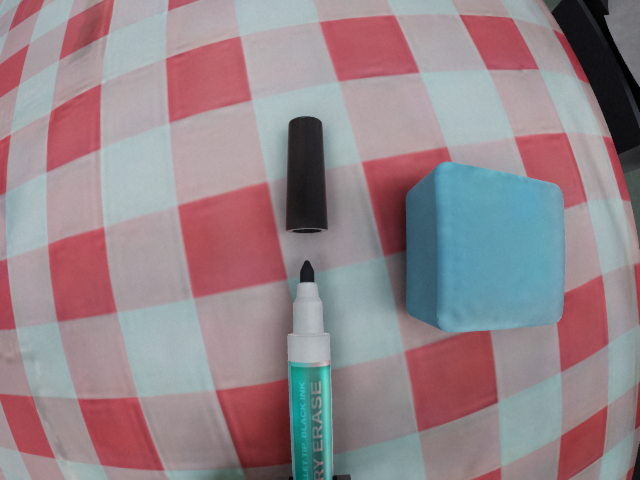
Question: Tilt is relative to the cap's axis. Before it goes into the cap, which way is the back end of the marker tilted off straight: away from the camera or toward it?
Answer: The back end is tilted 7° toward the camera.
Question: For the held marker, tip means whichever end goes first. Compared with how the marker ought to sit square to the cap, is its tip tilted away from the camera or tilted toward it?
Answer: Away from the camera
